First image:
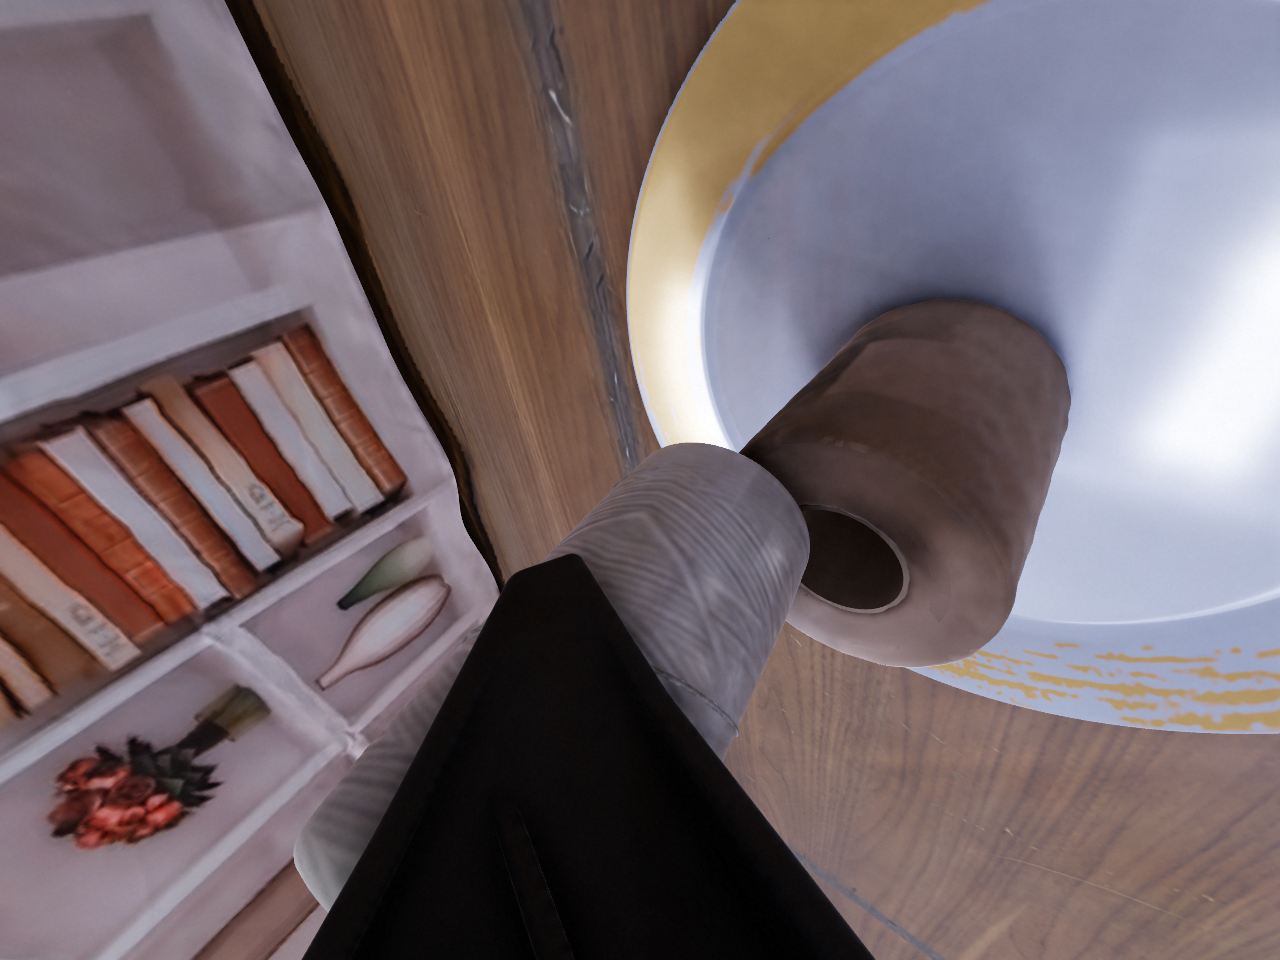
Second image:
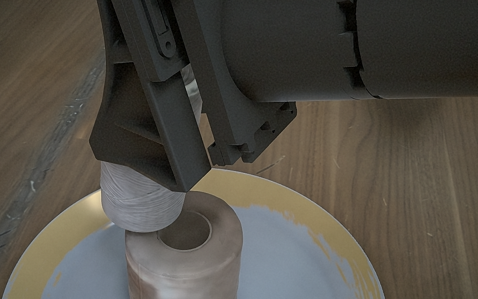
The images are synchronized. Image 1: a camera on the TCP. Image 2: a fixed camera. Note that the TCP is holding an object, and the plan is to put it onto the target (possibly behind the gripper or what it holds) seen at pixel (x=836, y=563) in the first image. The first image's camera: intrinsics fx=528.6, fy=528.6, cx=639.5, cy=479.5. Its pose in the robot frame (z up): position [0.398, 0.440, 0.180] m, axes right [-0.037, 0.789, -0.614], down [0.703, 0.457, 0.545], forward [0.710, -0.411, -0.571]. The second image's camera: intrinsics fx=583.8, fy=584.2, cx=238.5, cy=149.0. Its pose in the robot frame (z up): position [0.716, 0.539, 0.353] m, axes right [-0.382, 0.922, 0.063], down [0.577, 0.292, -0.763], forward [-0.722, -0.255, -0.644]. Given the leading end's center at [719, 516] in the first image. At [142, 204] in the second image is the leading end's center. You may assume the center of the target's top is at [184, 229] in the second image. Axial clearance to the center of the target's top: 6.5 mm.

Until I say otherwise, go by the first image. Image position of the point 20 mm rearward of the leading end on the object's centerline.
[684, 568]

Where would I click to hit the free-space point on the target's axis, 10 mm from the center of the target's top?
[819, 590]

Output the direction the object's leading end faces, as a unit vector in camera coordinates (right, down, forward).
[0.52, -0.57, 0.64]

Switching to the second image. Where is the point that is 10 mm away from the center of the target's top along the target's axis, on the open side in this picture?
[185, 217]

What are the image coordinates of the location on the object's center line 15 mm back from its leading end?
[143, 187]

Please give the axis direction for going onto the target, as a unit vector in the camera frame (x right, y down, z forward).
[-0.06, 0.76, 0.64]

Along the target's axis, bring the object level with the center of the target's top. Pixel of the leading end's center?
[142, 211]

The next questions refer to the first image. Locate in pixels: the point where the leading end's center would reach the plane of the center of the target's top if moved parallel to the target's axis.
[732, 502]

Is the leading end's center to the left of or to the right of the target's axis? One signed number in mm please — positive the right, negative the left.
-29.6

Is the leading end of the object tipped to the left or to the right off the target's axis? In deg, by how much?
Left, 6°

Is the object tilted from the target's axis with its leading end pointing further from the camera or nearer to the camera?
Further

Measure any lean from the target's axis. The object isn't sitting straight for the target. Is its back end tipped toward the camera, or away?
Toward

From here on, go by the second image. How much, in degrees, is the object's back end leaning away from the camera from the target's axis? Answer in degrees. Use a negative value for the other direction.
-2
